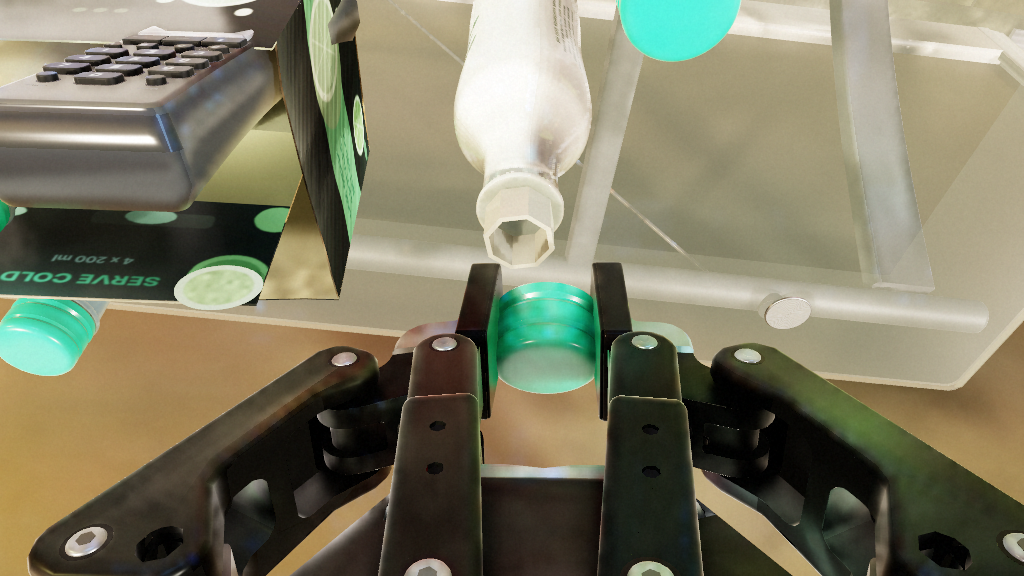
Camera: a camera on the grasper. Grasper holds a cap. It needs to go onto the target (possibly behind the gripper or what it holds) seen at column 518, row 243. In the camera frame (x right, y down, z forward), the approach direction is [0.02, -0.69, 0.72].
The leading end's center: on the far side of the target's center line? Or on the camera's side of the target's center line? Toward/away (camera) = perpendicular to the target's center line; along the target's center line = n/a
camera's side
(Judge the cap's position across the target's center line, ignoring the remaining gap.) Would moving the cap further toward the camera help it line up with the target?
No
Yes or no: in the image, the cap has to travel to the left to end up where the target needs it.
Yes
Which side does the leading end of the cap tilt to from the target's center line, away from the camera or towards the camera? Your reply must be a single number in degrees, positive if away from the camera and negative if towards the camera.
-10
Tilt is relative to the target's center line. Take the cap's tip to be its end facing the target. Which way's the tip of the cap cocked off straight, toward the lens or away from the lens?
Toward
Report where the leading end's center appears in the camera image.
[546, 311]
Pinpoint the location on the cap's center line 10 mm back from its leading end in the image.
[546, 346]
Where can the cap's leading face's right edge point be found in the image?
[598, 312]
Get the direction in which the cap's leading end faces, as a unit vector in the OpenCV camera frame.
[0.03, -0.80, 0.60]
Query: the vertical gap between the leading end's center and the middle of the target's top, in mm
30
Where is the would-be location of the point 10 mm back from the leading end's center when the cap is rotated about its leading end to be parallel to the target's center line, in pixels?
[546, 342]
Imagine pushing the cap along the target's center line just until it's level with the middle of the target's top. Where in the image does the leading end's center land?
[544, 234]
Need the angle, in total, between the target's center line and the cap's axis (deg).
10
